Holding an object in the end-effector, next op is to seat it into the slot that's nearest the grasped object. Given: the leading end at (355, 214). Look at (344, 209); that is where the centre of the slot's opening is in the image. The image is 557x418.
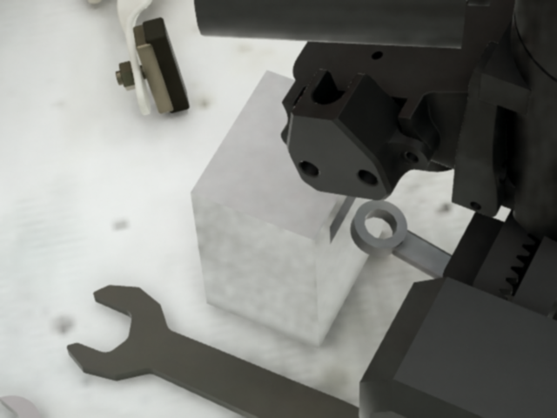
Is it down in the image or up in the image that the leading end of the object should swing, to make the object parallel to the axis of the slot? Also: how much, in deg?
down, 8°
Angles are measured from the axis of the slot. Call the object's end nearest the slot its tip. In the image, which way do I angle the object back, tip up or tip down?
Tip down
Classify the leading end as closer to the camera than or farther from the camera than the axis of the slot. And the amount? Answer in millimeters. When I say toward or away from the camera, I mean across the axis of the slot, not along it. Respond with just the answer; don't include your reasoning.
closer, 0.3 mm
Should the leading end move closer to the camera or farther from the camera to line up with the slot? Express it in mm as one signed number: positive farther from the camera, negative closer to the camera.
0.3
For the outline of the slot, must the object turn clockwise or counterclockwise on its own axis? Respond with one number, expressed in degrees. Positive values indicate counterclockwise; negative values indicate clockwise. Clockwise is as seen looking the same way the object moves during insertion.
1
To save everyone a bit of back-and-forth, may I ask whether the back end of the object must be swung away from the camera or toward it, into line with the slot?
Toward
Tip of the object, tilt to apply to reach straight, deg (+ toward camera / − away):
-12°
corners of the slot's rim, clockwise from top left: (358, 175), (358, 193), (330, 244), (329, 226)
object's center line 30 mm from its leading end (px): (436, 260)
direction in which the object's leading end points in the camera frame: [-0.87, -0.49, 0.07]
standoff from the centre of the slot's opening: 3.9 mm
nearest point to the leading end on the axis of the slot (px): (355, 213)
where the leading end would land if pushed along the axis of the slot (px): (343, 210)
